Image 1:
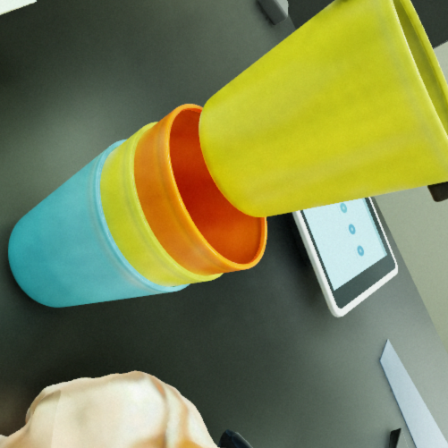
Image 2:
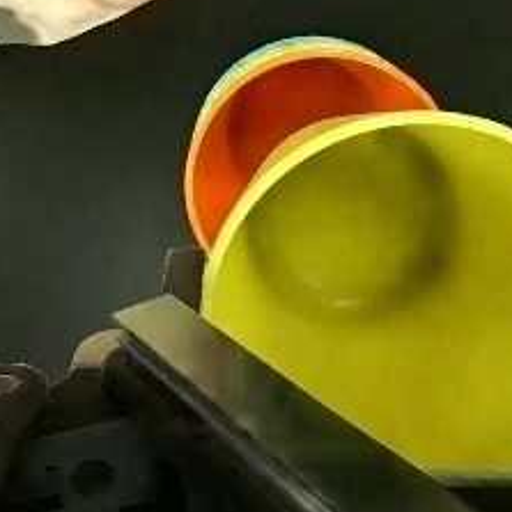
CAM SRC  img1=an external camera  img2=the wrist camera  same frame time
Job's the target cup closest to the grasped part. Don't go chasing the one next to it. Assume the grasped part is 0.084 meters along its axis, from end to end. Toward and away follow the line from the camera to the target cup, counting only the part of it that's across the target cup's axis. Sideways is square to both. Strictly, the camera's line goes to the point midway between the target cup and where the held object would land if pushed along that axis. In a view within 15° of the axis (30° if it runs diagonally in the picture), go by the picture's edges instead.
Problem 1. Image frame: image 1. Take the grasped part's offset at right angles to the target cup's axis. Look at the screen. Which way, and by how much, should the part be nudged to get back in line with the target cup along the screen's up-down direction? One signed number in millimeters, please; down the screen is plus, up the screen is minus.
+8.0 mm
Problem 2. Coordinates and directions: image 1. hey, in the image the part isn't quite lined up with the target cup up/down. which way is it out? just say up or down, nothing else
up
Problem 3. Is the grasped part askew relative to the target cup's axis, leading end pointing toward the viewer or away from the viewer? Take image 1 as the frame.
away
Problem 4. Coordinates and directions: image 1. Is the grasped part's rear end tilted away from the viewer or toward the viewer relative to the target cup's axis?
toward
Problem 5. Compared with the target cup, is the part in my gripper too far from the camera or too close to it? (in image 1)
It's too far from the camera.
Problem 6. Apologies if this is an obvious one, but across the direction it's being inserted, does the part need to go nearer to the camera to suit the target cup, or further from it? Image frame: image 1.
nearer
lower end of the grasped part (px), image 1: (233, 159)
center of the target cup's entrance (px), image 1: (222, 184)
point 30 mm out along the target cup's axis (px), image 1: (282, 158)
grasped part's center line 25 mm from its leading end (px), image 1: (282, 137)
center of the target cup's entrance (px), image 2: (322, 186)
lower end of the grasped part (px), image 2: (348, 216)
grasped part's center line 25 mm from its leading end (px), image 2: (363, 241)
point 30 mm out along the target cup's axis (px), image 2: (334, 218)
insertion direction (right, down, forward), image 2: [-0.01, -0.22, 0.98]
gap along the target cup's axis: 7.7 mm
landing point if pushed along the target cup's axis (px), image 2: (344, 208)
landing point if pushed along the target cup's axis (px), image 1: (219, 165)
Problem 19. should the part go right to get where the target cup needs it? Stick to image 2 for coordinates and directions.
no
